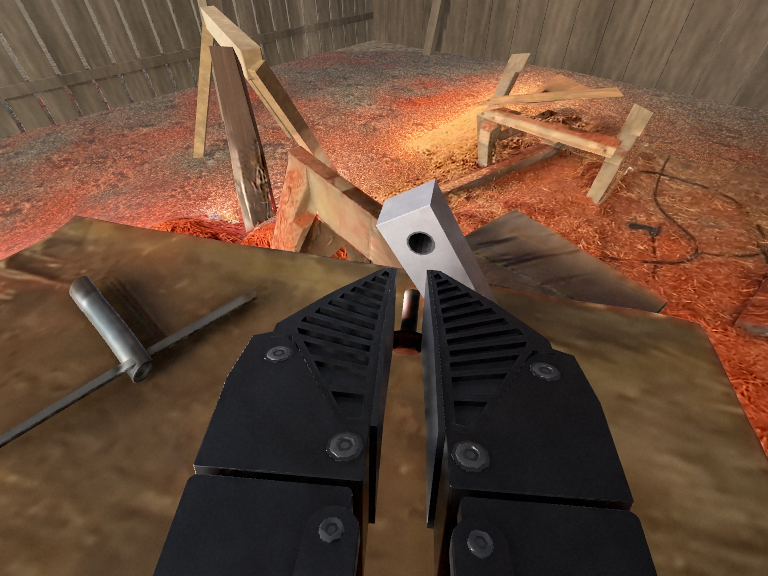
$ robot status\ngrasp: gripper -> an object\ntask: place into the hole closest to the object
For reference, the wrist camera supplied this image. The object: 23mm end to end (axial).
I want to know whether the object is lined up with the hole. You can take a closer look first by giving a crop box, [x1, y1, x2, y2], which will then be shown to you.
[310, 190, 480, 360]
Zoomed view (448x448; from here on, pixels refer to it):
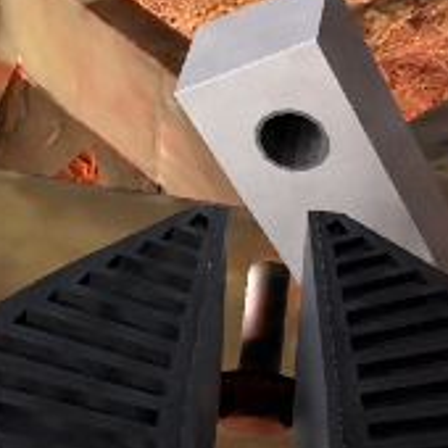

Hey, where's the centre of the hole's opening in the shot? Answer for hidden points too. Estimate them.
[292, 141]

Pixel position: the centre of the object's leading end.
[270, 267]

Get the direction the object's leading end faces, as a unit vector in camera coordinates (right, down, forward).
[0.11, -0.89, 0.43]

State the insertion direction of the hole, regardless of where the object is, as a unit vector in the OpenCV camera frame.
[0.19, -0.69, 0.70]

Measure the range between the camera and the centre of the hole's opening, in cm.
14.3 cm

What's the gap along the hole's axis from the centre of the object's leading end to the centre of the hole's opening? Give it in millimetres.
18 mm

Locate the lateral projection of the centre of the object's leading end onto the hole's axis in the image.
[275, 223]

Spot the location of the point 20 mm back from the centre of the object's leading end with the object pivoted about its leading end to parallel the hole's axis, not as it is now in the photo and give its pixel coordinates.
[247, 381]

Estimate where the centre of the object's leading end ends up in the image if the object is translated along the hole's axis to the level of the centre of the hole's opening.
[287, 184]

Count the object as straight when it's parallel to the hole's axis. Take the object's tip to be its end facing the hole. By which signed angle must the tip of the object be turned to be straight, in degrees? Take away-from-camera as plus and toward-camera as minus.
+19°

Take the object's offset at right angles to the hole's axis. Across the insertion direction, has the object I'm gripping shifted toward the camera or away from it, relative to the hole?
It has shifted away from the camera.

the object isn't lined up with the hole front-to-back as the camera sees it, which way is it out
back, away from the camera

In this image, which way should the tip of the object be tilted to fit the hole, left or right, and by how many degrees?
Right, 6 degrees
